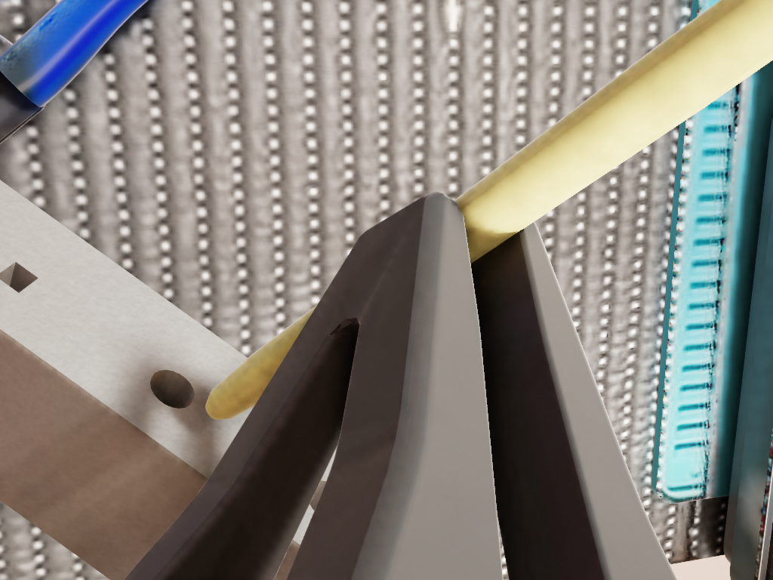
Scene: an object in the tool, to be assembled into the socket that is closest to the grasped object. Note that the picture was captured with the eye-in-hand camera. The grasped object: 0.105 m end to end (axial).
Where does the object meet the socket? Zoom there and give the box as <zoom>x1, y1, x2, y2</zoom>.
<zoom>10, 290, 270, 550</zoom>
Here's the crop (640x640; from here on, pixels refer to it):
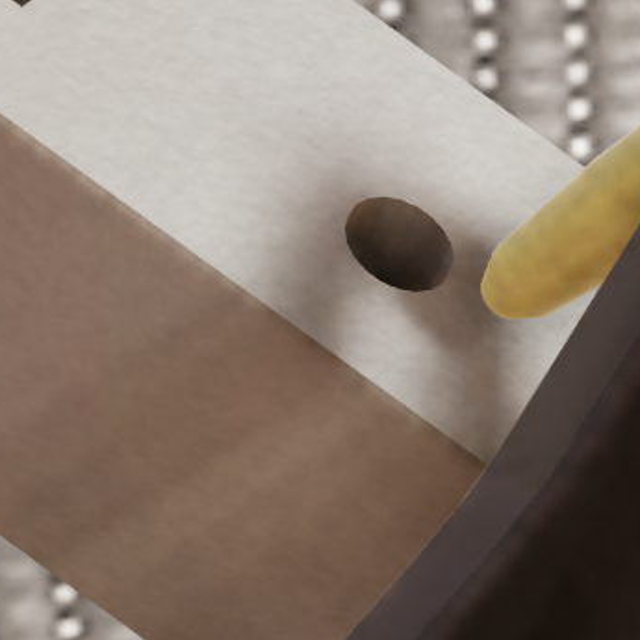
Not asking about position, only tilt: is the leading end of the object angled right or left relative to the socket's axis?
Left
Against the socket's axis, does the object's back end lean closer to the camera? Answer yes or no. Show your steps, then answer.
Leading end at (502, 295)
10 mm back along its center line: (582, 238)
If it were straight, that would be at (556, 203)
The difference has a component of 15.7 px closer to the camera
At about 13.76 px/mm, that's 15.7 / 13.76 = 1.1 mm
Its back end leans asin(1.1 / 10) = 6° that way, so its leading end points farther from the camera
So: Yes
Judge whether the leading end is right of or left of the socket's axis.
Right
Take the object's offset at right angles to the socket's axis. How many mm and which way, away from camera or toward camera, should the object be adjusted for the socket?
4.6 mm away from the camera.
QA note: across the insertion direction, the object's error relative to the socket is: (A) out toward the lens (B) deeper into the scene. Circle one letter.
A
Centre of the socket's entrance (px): (399, 243)
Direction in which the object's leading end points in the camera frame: [-0.59, 0.42, 0.69]
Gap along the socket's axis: 6.3 mm
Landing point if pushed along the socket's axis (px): (471, 348)
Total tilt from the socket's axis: 14 deg
